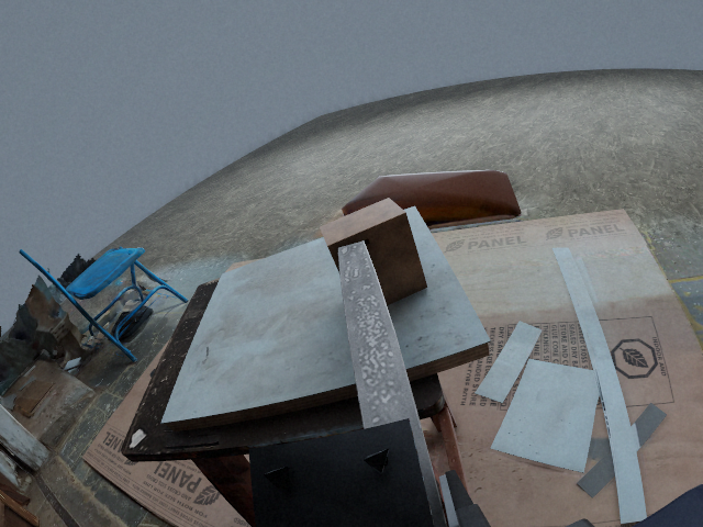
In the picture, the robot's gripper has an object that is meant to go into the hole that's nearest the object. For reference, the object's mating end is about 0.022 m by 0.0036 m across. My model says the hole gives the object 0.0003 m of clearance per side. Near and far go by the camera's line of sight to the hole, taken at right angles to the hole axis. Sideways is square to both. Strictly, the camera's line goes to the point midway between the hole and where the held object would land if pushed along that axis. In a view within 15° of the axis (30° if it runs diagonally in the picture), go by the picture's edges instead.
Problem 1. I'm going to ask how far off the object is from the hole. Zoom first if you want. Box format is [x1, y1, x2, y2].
[280, 210, 400, 330]
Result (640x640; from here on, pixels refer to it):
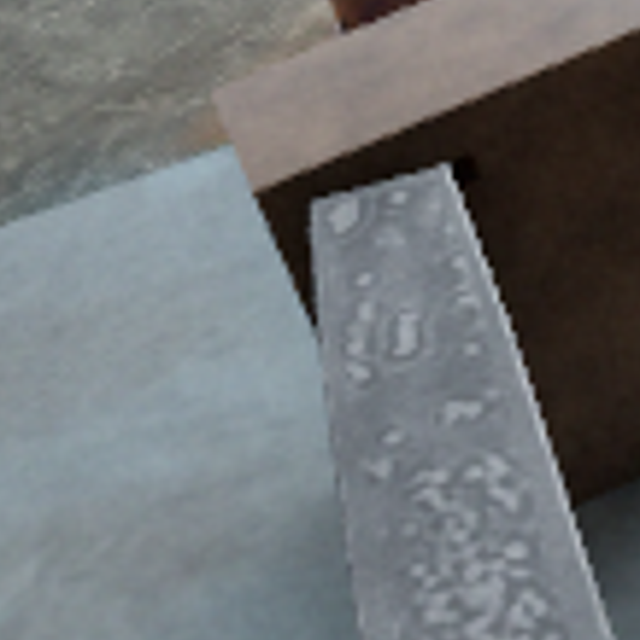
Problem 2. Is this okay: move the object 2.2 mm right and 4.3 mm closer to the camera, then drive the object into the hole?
No. That move goes the wrong way. Swing the object's tail end 11 degrees right and 14 degrees closer to the camera, pivoting on its leading end. Roll it 4 degrees counterclockwise, as seen from its tail end. Shift the object 2.2 mm right and 4.3 mm farther from the camera. Then push it straight in.
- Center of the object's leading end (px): (379, 191)
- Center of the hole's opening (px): (401, 197)
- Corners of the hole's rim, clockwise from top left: (319, 217), (473, 152), (482, 177), (330, 243)
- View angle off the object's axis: 42 degrees
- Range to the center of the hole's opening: 25.7 cm
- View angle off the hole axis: 27 degrees
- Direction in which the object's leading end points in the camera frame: [-0.16, -0.69, 0.70]
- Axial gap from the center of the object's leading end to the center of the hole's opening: 3.4 mm
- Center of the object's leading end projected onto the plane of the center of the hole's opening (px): (373, 181)
